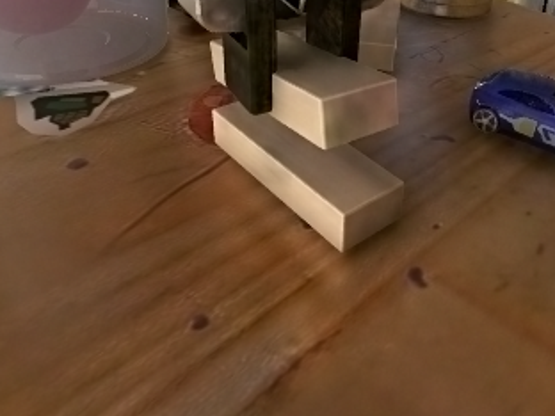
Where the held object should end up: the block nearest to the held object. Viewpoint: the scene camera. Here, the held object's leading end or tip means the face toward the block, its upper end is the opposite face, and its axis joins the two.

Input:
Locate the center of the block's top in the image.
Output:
x=302, y=142
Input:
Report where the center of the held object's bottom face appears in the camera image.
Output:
x=297, y=100
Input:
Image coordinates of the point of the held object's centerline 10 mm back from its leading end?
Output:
x=294, y=71
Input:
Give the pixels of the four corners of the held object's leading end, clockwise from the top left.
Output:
x=215, y=80, x=279, y=66, x=399, y=125, x=324, y=151
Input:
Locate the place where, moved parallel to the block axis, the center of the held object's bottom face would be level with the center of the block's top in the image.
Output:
x=297, y=144
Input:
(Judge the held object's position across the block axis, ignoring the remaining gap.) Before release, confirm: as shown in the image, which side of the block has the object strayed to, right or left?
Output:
Left
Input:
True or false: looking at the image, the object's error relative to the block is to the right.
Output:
False
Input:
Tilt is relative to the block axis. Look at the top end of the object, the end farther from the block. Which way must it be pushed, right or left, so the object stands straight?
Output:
Right
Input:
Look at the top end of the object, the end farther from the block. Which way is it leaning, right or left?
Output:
Left
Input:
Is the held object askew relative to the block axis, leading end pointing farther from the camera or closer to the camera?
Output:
Closer
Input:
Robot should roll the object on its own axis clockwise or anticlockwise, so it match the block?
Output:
anticlockwise
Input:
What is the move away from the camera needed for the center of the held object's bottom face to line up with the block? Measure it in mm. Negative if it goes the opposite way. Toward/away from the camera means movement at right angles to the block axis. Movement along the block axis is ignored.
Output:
+1.1
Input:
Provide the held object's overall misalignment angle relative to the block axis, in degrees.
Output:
10
